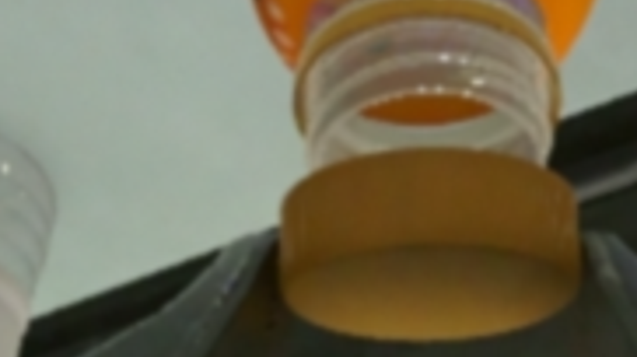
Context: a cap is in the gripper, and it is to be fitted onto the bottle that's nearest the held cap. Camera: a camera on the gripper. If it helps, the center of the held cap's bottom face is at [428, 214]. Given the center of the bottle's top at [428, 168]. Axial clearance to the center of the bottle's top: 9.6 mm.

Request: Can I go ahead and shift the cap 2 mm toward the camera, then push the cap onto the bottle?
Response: Not yet. That move goes the wrong way. Tilt the cap's back end 12° toward the camera, pivoting on its leading end. Move the cap 2 mm away from the camera. Then guide it straight on.
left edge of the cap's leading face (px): [280, 218]
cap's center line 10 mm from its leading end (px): [430, 284]
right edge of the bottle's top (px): [547, 165]
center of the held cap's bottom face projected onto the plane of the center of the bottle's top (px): [426, 158]
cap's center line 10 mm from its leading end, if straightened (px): [429, 277]
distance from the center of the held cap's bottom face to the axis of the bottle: 2 mm
